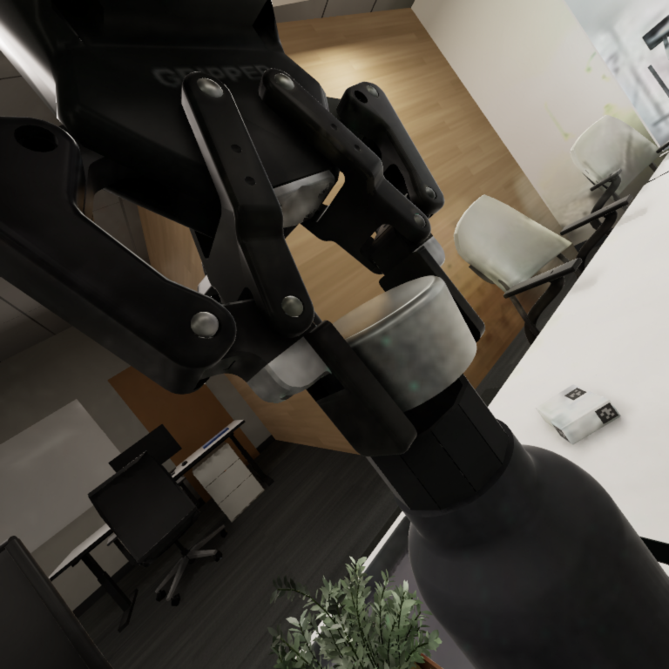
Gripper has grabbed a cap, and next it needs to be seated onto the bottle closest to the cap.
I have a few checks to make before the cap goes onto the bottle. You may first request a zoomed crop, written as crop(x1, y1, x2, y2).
crop(290, 220, 610, 540)
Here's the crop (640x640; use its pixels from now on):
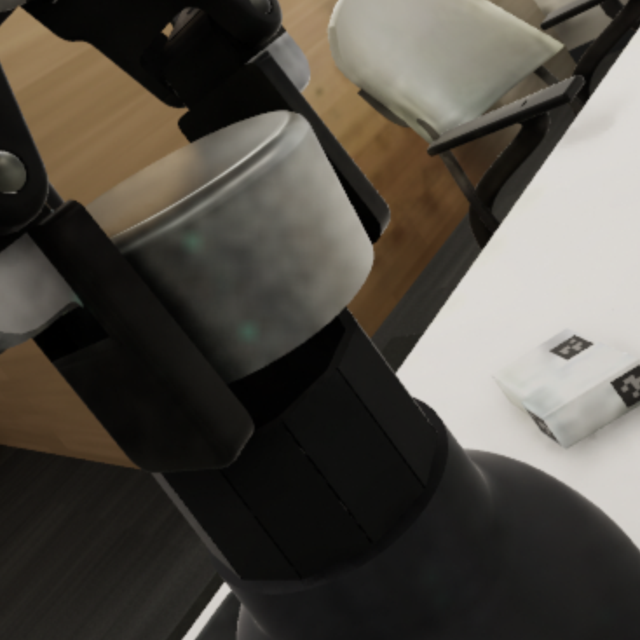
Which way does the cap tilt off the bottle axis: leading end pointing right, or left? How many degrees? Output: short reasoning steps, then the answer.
Leading end at (224, 307)
20 mm back along its center line: (166, 205)
If it were straight, that would be at (153, 211)
The difference has a component of 13.3 px right
At about 6.15 px/mm, that's 13.3 / 6.15 = 2.2 mm
Its back end leans asin(2.2 / 20) = 6° that way, so its leading end points left
So: 6° left
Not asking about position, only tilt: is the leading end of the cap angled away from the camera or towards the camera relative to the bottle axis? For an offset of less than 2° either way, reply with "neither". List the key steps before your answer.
If it were straight, the cap would be seen about 74° from end-on
It's seen about 69° from end-on
Its back end leans 74 - 69 = 5° towards the camera, so its leading end points away from the camera
So: Away
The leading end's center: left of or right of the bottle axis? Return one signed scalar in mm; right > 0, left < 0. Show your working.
Leading end at (224, 307), bottle at (239, 378)
Gap along the axis ≈ 12.3 mm
Pushed straight on, it lands at (267, 365)
Its miss has a component of 29.9 px right
Scale that way ≈ 5.89 px/mm
Offset = 29.9 / 5.89 = 5.1 mm
So: 5.1
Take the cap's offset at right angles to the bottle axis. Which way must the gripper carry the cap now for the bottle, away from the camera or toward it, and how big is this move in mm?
Away from the camera, 2.6 mm.
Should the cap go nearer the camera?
No
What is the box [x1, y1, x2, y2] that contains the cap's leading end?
[95, 227, 374, 406]
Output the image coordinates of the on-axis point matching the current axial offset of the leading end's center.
(197, 321)
